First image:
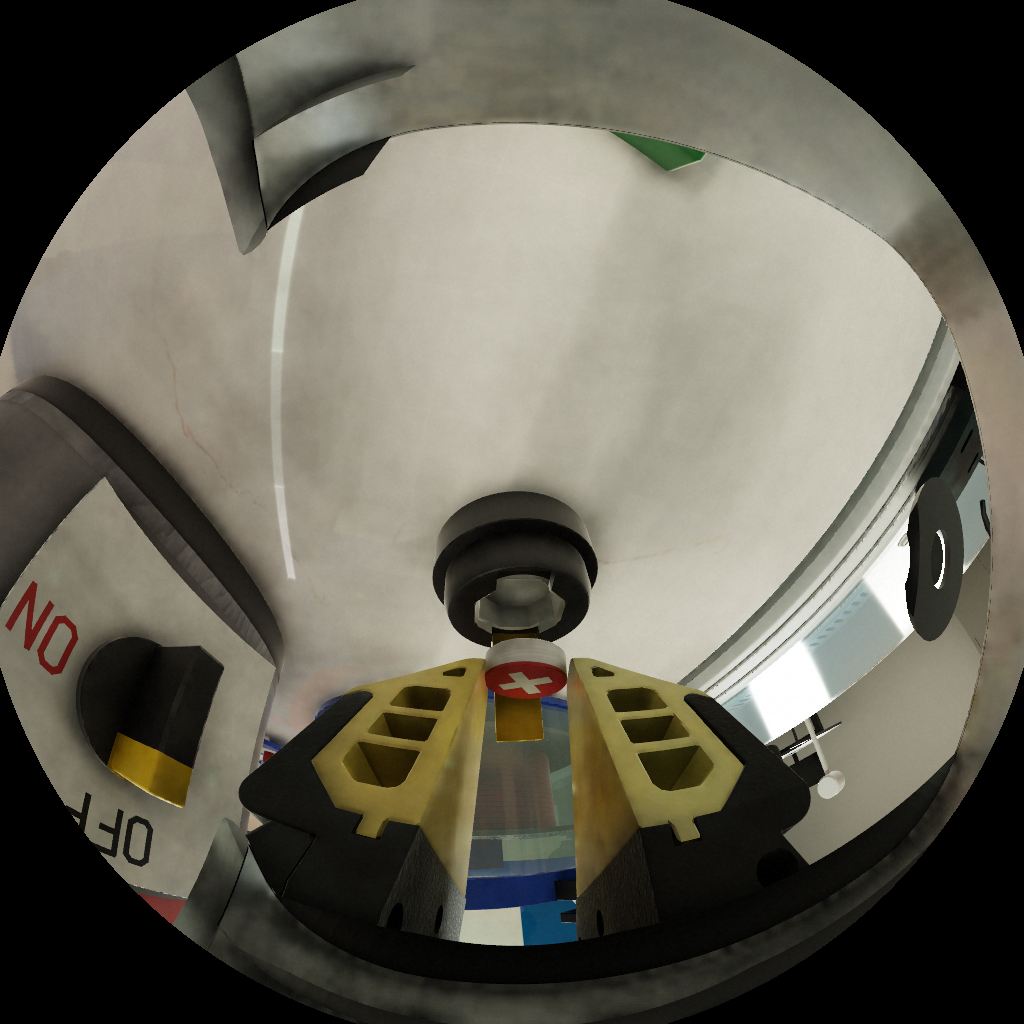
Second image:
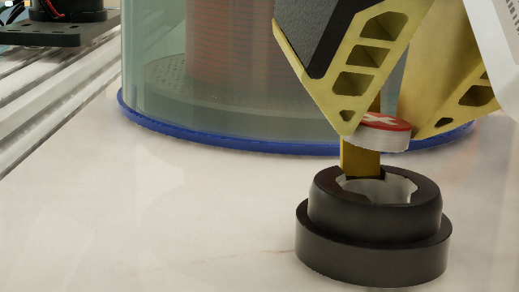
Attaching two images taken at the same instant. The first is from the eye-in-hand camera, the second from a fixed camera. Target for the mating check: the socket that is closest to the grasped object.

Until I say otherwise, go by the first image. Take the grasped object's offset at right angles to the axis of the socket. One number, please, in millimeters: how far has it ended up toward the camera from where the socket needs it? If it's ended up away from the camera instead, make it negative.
-4.9 mm
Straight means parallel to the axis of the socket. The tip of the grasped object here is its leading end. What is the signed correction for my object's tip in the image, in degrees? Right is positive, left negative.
-6°
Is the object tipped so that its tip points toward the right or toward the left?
Its tip points toward the right.
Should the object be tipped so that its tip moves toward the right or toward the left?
Its tip should move toward the left.
